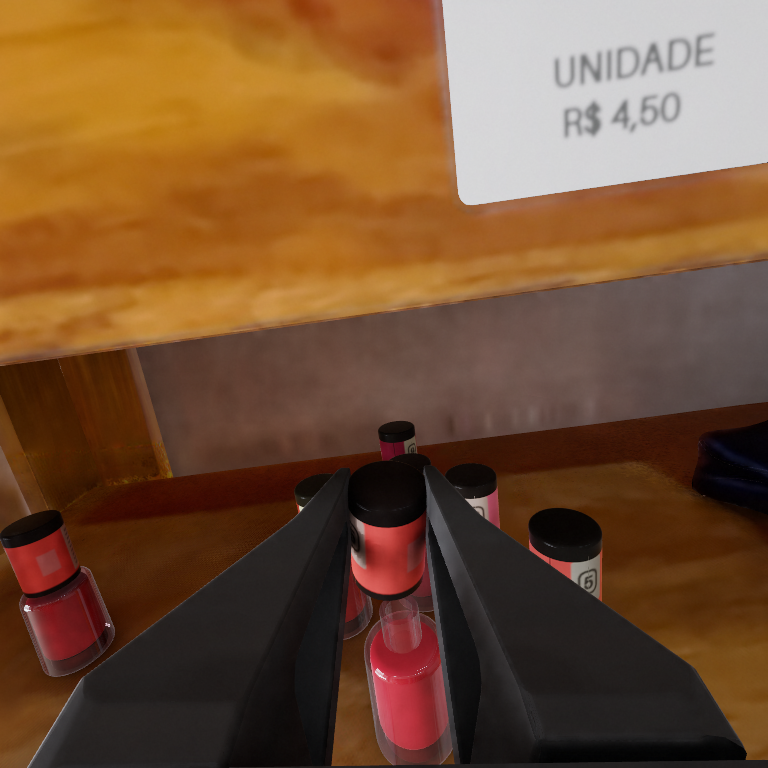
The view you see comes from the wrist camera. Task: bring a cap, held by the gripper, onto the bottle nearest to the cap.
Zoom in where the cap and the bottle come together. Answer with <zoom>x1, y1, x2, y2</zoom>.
<zoom>230, 420, 510, 700</zoom>
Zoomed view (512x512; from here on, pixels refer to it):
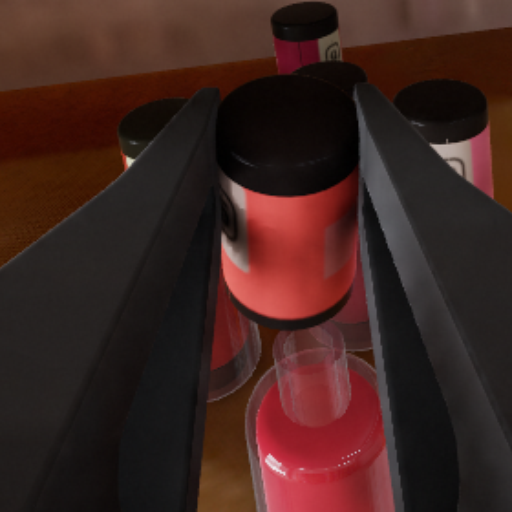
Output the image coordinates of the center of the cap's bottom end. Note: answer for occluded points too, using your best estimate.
(289, 271)
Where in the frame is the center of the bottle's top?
(308, 344)
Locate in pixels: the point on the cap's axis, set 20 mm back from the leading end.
(288, 176)
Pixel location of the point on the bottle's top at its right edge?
(343, 338)
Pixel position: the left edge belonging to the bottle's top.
(272, 351)
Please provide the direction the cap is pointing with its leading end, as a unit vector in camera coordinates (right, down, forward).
[0.01, 0.91, 0.41]
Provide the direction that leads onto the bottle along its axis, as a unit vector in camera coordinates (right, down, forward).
[0.13, 0.96, 0.25]
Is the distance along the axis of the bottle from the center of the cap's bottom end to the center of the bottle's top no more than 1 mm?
no
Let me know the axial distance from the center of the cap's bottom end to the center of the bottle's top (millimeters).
21.9 mm
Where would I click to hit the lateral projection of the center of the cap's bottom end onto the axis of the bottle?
(292, 241)
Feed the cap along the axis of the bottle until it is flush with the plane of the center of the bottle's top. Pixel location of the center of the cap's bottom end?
(306, 379)
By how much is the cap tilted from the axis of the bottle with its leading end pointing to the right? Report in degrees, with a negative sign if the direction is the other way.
-6
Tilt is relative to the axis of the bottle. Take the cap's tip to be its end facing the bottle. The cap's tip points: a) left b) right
a
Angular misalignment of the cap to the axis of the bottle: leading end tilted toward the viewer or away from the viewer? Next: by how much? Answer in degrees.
away, 10 deg
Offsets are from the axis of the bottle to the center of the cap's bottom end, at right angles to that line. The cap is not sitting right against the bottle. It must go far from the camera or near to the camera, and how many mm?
Far from the camera, by 7.4 mm.
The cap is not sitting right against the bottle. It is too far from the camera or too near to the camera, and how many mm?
Too near to the camera, by 7.4 mm.
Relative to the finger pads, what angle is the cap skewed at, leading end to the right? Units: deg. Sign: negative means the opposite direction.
-1
